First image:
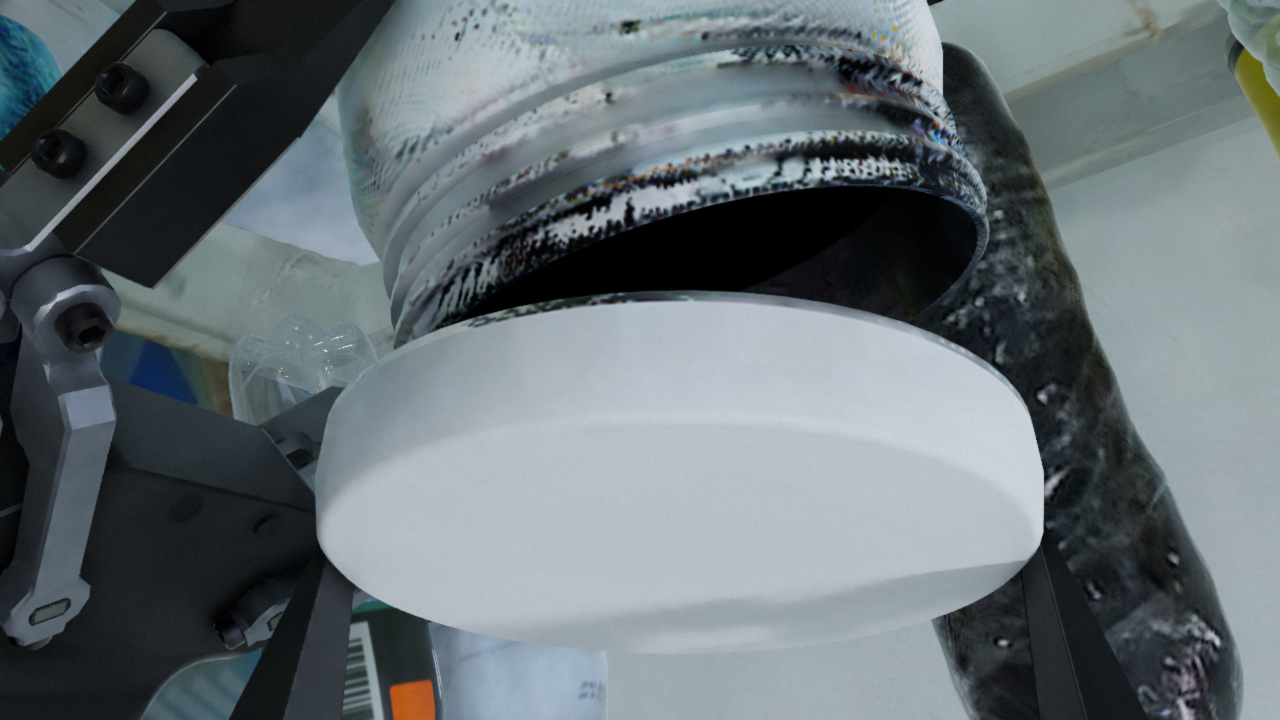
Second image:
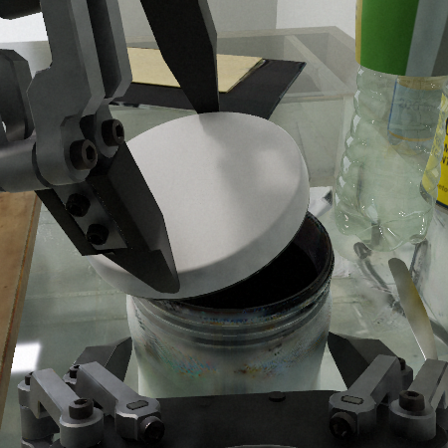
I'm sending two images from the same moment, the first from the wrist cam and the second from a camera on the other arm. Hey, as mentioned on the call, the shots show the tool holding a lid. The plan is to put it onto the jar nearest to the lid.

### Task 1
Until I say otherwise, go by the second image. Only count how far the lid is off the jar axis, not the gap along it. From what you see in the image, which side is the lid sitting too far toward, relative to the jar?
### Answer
The left
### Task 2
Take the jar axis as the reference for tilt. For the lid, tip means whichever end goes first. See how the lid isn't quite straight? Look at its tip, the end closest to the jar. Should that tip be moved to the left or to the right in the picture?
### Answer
Left
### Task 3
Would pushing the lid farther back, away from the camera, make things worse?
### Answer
No
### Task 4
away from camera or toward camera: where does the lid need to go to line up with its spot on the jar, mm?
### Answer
away from camera, 6.7 mm
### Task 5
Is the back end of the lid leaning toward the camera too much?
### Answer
Yes
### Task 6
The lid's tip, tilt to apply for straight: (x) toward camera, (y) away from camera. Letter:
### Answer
x
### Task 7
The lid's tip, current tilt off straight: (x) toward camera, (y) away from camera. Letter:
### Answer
y
